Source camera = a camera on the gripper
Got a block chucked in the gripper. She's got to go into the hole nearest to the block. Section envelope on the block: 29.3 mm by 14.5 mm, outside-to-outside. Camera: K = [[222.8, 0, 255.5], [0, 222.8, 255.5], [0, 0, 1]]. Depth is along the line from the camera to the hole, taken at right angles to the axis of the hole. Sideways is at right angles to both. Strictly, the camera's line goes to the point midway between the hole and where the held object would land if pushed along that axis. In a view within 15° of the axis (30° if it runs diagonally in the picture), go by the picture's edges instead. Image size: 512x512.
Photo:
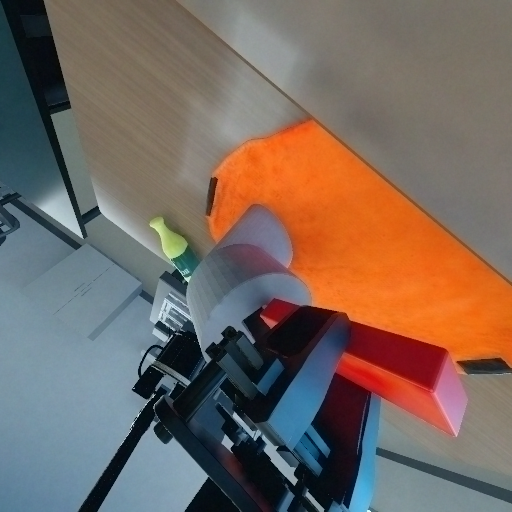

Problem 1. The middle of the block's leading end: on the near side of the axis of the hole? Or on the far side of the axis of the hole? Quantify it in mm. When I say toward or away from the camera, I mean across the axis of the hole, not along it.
5 mm to the near side
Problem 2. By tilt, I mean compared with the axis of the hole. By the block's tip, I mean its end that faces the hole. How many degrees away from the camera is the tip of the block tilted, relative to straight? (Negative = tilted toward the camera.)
14.2°
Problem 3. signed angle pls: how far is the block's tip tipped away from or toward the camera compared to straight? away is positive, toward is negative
+14.2°
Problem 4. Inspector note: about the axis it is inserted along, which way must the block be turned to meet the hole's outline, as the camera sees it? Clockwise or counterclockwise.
clockwise
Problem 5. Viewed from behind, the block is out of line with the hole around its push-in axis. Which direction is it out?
Counterclockwise
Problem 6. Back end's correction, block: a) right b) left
b
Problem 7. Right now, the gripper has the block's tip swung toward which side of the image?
Left
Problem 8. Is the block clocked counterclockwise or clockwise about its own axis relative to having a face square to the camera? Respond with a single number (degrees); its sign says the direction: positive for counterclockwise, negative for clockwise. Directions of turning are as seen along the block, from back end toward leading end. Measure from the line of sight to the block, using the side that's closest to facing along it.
-21.6
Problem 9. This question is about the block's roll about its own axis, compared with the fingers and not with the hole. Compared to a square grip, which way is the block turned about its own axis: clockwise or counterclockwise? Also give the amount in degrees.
5.4 degrees counterclockwise
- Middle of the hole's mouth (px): [262, 327]
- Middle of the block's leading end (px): [278, 320]
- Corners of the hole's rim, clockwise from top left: [240, 321], [265, 303], [282, 333], [260, 349]
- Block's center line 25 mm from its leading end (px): [307, 333]
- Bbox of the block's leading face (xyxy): [258, 296, 296, 344]
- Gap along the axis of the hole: 7 mm
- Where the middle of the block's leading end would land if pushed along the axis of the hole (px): [272, 313]
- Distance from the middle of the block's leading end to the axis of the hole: 12 mm
